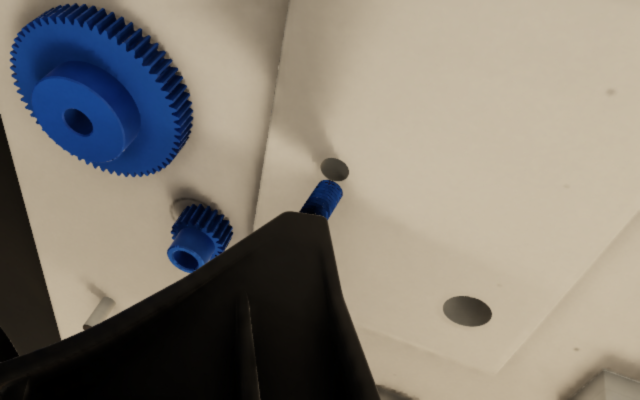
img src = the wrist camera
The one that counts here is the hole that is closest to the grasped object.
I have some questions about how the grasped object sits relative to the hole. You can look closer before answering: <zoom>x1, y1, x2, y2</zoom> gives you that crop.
<zoom>280, 140, 380, 240</zoom>
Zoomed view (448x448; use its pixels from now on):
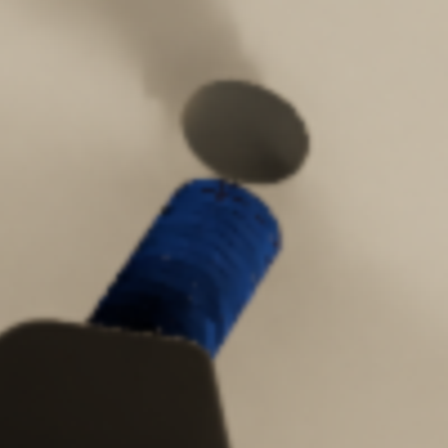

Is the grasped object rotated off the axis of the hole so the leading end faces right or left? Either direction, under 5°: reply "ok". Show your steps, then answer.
Leading end at (224, 224)
10 mm back along its center line: (167, 314)
If it were straight, that would be at (182, 323)
The difference has a component of 17.8 px left
At about 15.33 px/mm, that's 17.8 / 15.33 = 1.2 mm
Its tail end leans asin(1.2 / 10) = 7° that way, so its leading end points right
Final answer: right

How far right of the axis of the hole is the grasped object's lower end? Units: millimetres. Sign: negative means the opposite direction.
1.2

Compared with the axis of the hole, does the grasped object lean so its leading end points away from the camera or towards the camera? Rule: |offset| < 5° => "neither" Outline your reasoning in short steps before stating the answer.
Leading end at (224, 224)
10 mm back along its center line: (167, 314)
If it were straight, that would be at (182, 323)
The difference has a component of 1.5 px towards the camera
At about 10.49 px/mm, that's 1.5 / 10.49 = 0.1 mm
Its tail end leans asin(0.1 / 10) = 1° that way, so its leading end points away from the camera
Final answer: neither

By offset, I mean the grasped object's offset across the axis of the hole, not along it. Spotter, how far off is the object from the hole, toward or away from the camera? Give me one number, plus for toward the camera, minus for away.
-2.7 mm

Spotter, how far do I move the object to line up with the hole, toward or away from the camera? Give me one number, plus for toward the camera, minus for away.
+2.7 mm
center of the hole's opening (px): (244, 134)
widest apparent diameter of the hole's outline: 131 px
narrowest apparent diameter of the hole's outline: 96 px
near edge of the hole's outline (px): (263, 88)
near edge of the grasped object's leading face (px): (242, 183)
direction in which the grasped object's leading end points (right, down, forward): [0.39, -0.60, 0.70]
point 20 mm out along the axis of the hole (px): (159, 330)
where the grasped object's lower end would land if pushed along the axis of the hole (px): (248, 167)
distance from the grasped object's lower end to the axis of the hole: 3.0 mm
